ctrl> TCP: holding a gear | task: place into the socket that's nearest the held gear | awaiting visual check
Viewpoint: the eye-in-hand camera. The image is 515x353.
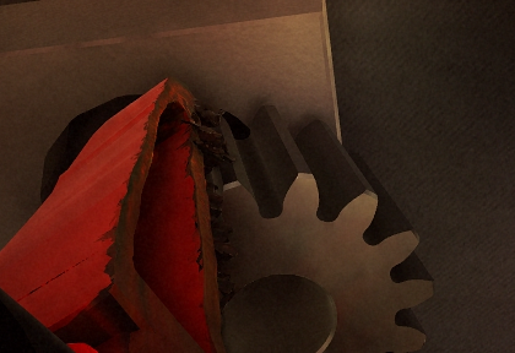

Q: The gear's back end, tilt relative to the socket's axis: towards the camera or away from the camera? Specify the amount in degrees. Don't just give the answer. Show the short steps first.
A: Leading end at (248, 230)
20 mm back along its center line: (270, 302)
If it were straight, that would be at (237, 317)
The difference has a component of 18.4 px towards the camera
At about 5.62 px/mm, that's 18.4 / 5.62 = 3.3 mm
Its back end leans asin(3.3 / 20) = 9° that way, so its leading end points away from the camera
Answer: towards, 9°

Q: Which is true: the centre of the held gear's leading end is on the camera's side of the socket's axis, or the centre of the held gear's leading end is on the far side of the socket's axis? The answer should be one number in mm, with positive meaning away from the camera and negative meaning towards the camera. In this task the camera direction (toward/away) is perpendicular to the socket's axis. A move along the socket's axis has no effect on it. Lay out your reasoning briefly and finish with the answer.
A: Leading end at (248, 230), socket at (166, 207)
Gap along the axis ≈ 10.4 mm
Pushed straight in, it lands at (253, 194)
Its miss has a component of 30.5 px towards the camera
Scale that way ≈ 4.79 px/mm
Offset = 30.5 / 4.79 = 6.4 mm
Answer: -6.4

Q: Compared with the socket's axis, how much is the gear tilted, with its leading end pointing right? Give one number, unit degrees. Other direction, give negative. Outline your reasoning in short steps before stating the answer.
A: Leading end at (248, 230)
20 mm back along its center line: (270, 302)
If it were straight, that would be at (237, 317)
The difference has a component of 28.4 px right
At about 7.39 px/mm, that's 28.4 / 7.39 = 3.8 mm
Its back end leans asin(3.8 / 20) = 11° that way, so its leading end points left
Answer: -11
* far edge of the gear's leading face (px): (225, 340)
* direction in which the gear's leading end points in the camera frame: [-0.18, -0.41, 0.89]
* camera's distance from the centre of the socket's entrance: 12.8 cm
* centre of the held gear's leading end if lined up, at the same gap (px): (155, 243)
